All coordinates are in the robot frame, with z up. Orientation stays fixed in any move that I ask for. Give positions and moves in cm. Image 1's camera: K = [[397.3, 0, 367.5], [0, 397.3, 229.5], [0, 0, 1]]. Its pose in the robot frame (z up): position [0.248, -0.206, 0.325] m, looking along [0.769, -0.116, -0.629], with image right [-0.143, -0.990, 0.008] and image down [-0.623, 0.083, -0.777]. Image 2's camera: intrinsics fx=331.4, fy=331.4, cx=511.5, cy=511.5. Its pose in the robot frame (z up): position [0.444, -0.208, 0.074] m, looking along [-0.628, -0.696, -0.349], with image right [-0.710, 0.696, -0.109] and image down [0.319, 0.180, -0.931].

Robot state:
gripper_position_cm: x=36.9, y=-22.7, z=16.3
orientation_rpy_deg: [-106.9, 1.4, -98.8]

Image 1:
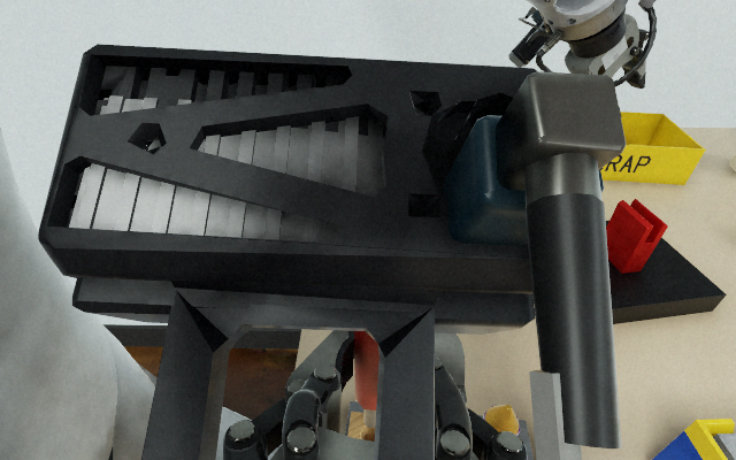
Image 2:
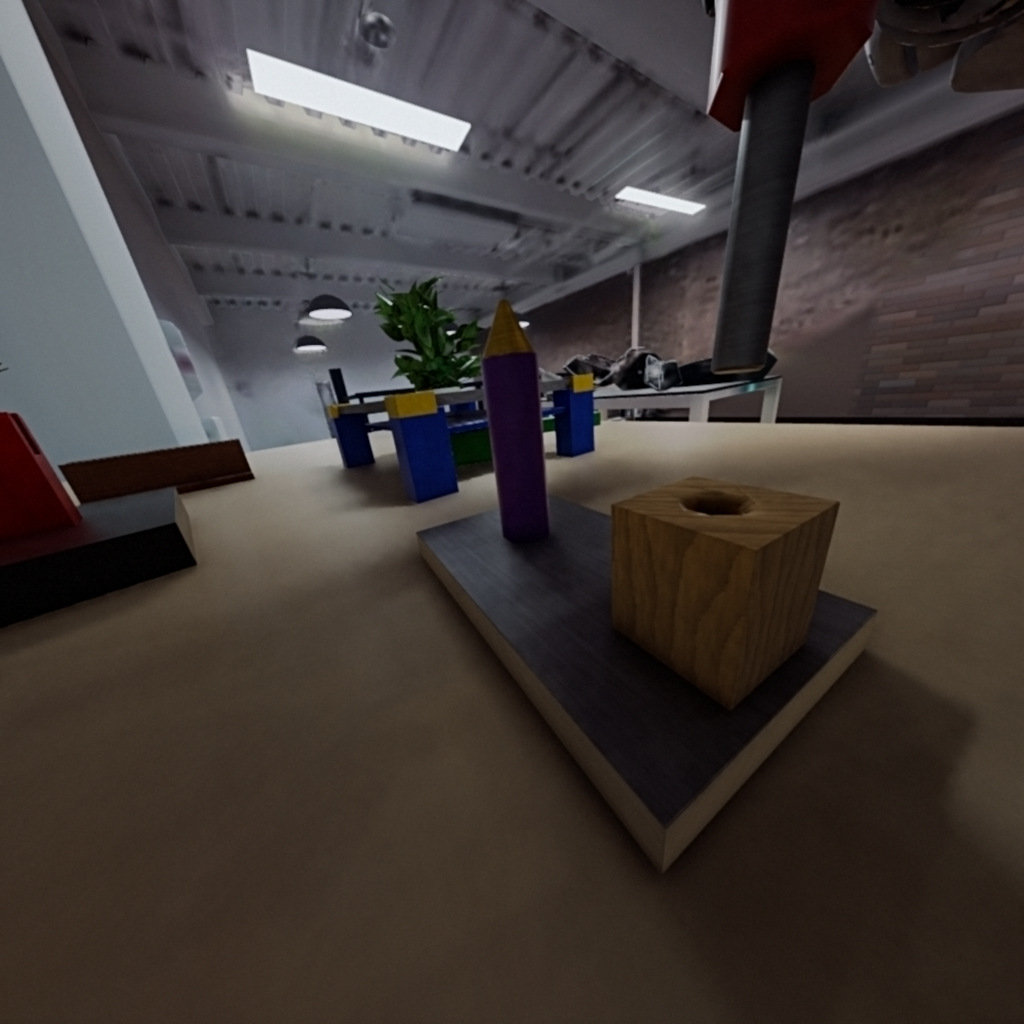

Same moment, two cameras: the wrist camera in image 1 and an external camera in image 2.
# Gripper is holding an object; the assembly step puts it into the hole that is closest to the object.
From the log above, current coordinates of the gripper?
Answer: x=36.9, y=-22.7, z=16.3

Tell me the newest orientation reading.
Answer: [-106.9, 1.4, -98.8]

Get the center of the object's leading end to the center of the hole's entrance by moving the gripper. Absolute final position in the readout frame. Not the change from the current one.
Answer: x=37.2, y=-22.7, z=13.8

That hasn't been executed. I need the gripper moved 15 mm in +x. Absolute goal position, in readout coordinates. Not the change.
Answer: x=38.4, y=-22.7, z=16.3
